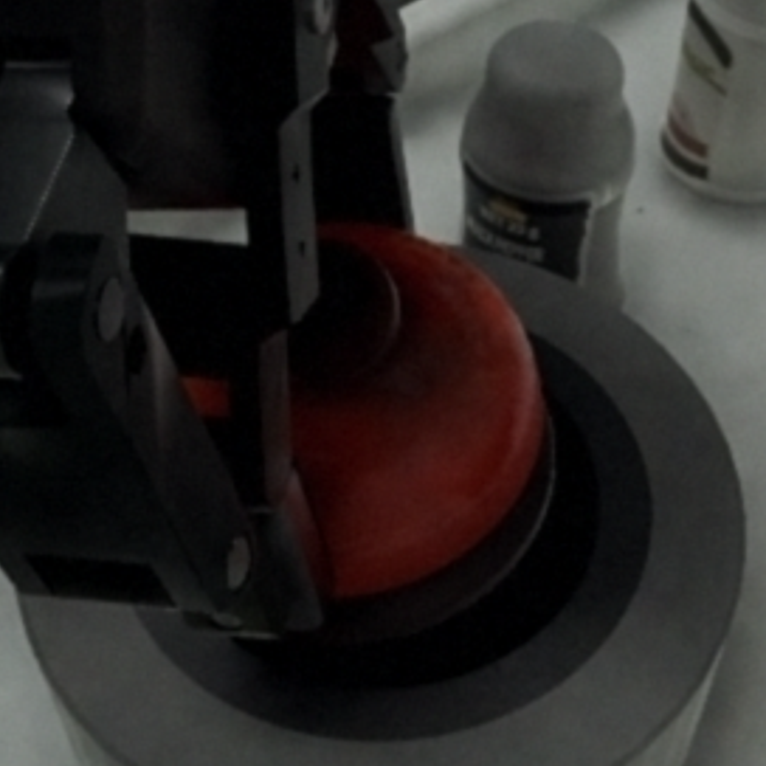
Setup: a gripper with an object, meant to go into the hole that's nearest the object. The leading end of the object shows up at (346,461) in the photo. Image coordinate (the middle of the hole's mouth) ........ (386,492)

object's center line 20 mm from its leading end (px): (336,389)
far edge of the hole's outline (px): (378,331)
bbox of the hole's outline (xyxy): [168, 331, 600, 688]
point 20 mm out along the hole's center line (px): (385,421)
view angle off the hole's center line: 35 degrees
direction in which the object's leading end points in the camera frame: [-0.01, 0.64, 0.77]
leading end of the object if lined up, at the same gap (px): (386,480)
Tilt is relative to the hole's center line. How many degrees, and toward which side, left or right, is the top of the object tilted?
3 degrees, left
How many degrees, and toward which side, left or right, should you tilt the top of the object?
3 degrees, right
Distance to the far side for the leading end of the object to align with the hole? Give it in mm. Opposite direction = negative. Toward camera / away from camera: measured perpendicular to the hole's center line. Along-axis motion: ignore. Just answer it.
-4.4
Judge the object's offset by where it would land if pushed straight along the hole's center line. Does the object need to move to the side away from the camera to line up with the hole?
No
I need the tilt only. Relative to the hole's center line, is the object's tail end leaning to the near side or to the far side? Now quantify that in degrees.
0 degrees
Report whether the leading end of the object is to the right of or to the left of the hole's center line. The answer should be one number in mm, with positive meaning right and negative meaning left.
-6.7
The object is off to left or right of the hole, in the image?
Left
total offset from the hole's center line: 8.1 mm
